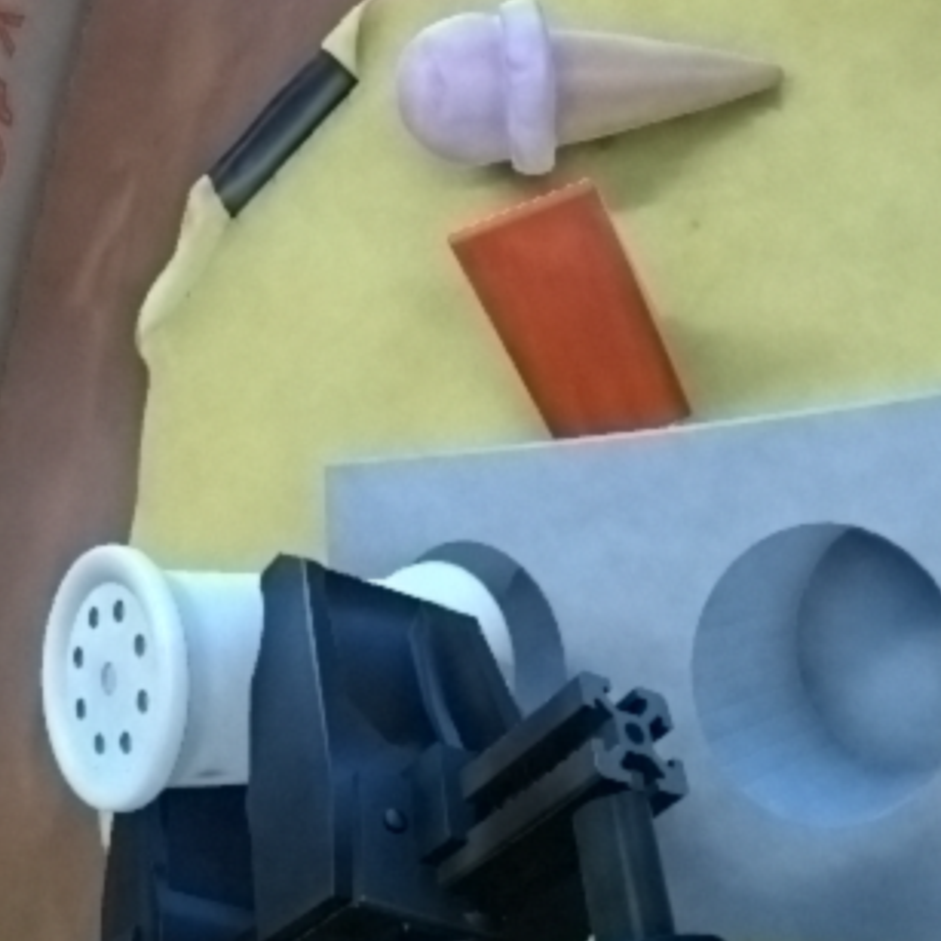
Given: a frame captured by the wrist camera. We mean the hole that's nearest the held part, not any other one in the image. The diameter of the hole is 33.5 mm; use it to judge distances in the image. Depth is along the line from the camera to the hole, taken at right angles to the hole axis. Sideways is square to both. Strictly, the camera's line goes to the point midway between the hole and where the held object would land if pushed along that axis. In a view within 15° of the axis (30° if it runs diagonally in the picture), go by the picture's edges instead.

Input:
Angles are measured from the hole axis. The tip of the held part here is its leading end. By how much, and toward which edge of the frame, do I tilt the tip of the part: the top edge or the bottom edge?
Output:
5° toward the top edge
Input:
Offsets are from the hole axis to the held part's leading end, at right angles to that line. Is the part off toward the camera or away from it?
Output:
away
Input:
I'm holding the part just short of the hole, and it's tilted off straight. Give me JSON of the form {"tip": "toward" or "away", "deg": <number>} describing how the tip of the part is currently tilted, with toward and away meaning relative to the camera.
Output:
{"tip": "toward", "deg": 2}
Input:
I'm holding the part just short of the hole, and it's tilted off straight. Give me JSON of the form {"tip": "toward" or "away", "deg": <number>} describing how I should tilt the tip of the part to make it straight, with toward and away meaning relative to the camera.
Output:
{"tip": "away", "deg": 2}
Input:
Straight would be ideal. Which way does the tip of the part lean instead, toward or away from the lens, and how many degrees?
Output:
Toward the lens, 2°
